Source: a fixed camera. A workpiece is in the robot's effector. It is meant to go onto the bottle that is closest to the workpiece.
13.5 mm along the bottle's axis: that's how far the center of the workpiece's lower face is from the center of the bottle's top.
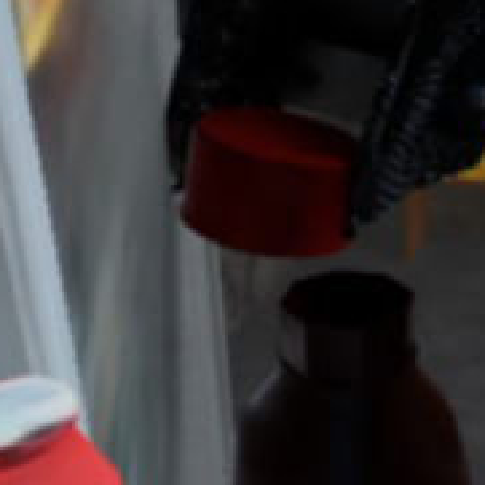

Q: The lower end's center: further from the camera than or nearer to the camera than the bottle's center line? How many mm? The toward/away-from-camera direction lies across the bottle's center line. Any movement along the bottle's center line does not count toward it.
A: 6.1 mm further

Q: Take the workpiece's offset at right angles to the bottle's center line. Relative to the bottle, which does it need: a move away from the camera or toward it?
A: toward

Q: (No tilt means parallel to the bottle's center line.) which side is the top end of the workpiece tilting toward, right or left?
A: right

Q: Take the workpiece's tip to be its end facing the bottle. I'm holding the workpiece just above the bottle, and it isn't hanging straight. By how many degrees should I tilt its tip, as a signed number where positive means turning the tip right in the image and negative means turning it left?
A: 10°

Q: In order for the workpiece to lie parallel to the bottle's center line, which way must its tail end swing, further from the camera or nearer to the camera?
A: further

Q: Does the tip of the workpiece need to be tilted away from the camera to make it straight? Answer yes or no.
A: no
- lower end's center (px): [269, 218]
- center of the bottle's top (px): [348, 298]
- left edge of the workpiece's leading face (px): [177, 204]
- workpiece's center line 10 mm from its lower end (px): [277, 165]
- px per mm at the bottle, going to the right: 5.5
